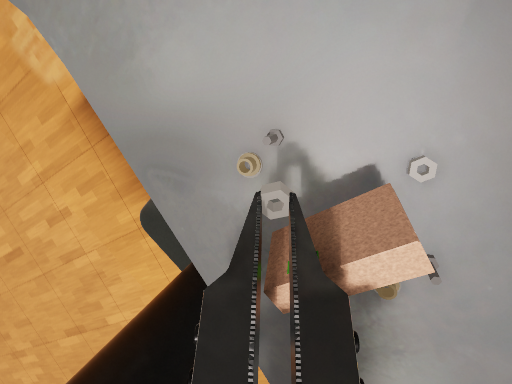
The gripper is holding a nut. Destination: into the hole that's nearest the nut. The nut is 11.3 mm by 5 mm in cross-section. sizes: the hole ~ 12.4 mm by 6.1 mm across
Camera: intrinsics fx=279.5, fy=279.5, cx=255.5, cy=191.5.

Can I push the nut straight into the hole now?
Not yet. Swing the nut's back end 14° right, pivoting on its leading end. Shift the nut 7.2 mm left and 3.0 mm farther from the camera. Then guide it straight in.
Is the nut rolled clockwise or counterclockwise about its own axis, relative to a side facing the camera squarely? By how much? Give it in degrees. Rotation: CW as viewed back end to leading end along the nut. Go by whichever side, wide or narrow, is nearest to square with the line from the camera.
29° clockwise
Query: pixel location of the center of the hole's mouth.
[302, 262]
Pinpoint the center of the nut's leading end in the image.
[288, 211]
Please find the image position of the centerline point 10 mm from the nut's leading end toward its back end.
[267, 194]
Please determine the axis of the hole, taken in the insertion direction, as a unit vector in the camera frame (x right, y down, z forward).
[0.56, 0.74, 0.38]
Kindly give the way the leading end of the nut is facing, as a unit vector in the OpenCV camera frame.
[0.74, 0.57, 0.36]
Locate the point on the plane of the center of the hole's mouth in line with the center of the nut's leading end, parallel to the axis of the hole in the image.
[320, 255]
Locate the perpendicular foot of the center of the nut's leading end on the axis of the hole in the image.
[269, 220]
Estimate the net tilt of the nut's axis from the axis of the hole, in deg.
14
